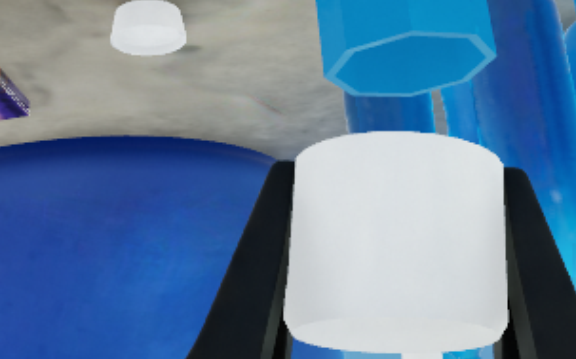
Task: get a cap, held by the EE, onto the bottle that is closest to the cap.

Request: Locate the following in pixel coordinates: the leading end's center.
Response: [398, 170]
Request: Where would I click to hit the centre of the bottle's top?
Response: [411, 66]
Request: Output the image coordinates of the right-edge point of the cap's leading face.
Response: [503, 169]
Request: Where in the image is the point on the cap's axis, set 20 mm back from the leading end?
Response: [396, 307]
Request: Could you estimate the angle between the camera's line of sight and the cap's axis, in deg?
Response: 71°
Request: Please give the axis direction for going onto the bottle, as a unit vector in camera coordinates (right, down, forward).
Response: [-0.13, -0.92, 0.38]
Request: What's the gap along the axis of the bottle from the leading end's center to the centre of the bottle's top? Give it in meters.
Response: 0.013 m
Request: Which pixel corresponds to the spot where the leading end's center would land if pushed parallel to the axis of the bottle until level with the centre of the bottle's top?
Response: [387, 85]
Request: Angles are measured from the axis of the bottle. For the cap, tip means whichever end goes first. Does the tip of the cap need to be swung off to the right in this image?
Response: No.
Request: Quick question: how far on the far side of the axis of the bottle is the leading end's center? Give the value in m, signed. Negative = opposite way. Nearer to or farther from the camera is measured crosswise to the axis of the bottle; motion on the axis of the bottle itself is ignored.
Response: 0.006
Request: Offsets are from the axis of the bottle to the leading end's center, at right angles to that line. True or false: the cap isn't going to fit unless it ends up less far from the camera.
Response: True
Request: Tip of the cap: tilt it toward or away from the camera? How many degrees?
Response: Toward, 4°
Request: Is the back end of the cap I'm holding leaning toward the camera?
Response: Yes.
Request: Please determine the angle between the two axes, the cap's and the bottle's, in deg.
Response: 9°
